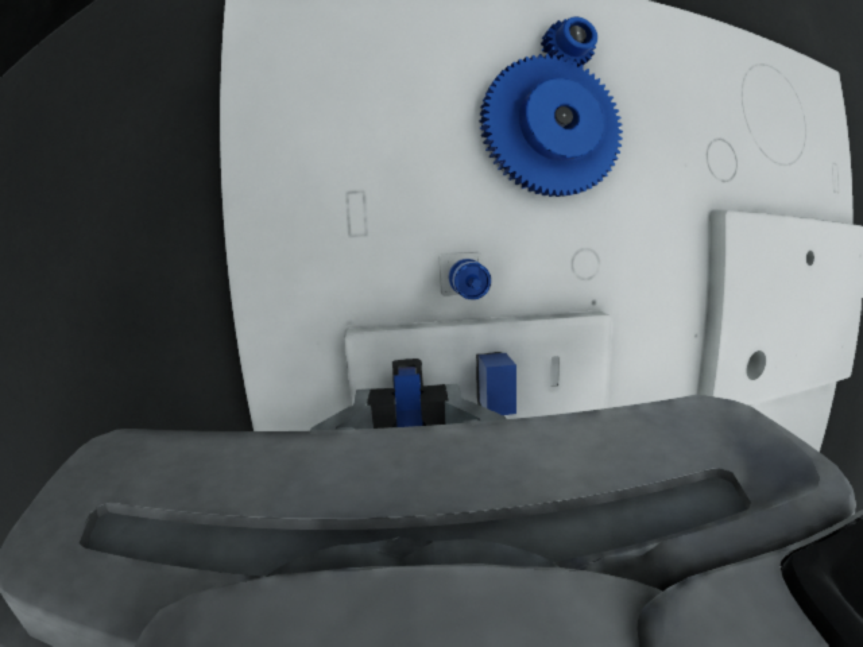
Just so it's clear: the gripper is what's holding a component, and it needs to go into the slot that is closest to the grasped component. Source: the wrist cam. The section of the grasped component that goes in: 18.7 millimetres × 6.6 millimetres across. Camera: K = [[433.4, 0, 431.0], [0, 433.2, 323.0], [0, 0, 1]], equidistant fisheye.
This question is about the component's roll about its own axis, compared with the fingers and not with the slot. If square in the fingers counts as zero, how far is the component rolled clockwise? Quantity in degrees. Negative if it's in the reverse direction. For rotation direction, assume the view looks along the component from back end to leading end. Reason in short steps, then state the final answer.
Across its leading end, its midline runs from [400, 388] to [416, 387]
Square in the fingers, that would run from [400, 388] to [416, 387]
So it's rolled about 0°
So: 0

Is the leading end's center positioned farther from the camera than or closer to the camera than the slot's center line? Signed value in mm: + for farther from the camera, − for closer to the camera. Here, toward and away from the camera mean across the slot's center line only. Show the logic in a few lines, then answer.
Leading end at [408, 387], slot at [408, 386]
Gap along the axis ≈ 5.5 mm
Pushed straight in, it lands at [408, 383]
Its miss has a component of 3.6 px closer to the camera
Scale that way ≈ 2.22 px/mm
Offset = 3.6 / 2.22 = 1.6 mm
So: -1.6

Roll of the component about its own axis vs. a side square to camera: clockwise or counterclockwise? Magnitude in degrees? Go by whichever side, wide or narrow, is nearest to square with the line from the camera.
counterclockwise, 2°

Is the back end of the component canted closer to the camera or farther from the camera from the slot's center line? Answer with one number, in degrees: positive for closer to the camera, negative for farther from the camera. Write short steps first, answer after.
If it were straight, the component would be seen about 21° from end-on
It's seen about 27° from end-on
Its back end leans 27 - 21 = 6° farther from the camera, so its leading end points closer to the camera
So: -6

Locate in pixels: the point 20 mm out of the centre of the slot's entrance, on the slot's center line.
[409, 405]

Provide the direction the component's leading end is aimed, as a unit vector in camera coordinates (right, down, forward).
[-0.06, -0.32, 0.94]

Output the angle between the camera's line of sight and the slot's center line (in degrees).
21°

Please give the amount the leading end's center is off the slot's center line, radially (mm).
1.6 mm
